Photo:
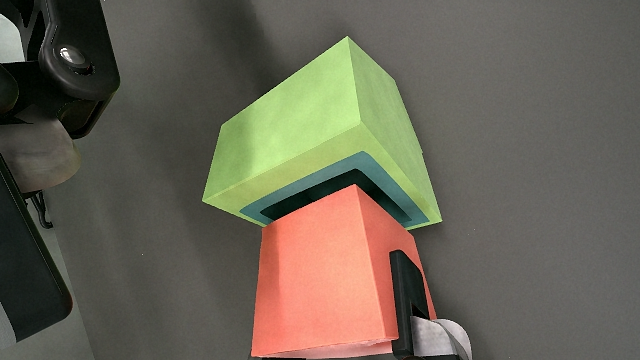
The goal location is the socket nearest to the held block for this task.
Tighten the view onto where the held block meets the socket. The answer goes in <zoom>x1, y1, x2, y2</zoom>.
<zoom>220, 100, 480, 360</zoom>
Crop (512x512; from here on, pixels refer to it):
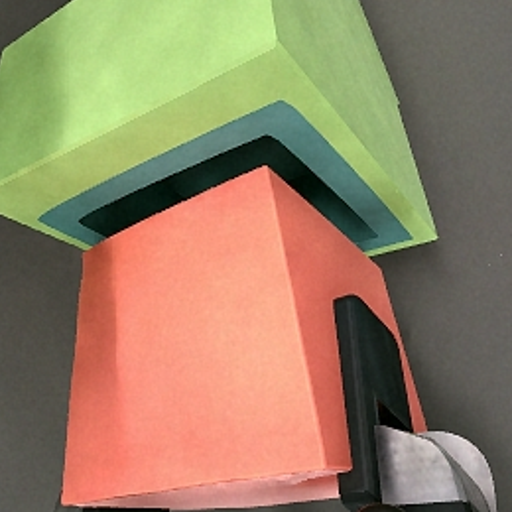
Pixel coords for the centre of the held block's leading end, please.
[232, 259]
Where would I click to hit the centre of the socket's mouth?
[230, 227]
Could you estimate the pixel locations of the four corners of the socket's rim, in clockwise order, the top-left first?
[64, 218], [272, 132], [380, 236], [206, 283]
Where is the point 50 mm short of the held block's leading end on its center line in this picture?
[247, 466]
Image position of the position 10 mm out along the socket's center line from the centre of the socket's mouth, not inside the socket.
[232, 261]
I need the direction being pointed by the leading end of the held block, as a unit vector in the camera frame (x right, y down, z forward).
[-0.02, -0.79, 0.62]
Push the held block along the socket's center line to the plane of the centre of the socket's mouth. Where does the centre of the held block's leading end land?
[230, 233]
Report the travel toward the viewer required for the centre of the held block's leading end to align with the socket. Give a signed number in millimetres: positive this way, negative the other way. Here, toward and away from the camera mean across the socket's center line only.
4.0
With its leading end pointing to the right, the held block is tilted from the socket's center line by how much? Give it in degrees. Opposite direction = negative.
-0.2
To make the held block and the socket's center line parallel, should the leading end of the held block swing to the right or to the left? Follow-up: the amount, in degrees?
right, 0.2 deg
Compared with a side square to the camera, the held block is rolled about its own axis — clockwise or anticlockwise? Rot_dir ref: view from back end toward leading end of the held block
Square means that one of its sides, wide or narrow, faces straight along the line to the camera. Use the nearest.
anticlockwise
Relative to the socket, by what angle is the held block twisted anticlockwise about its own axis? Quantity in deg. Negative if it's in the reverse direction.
1.1
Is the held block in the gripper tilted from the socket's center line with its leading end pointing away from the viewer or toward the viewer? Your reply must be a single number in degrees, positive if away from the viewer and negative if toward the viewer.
4.7
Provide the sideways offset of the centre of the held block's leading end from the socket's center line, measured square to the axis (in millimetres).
4.0 mm
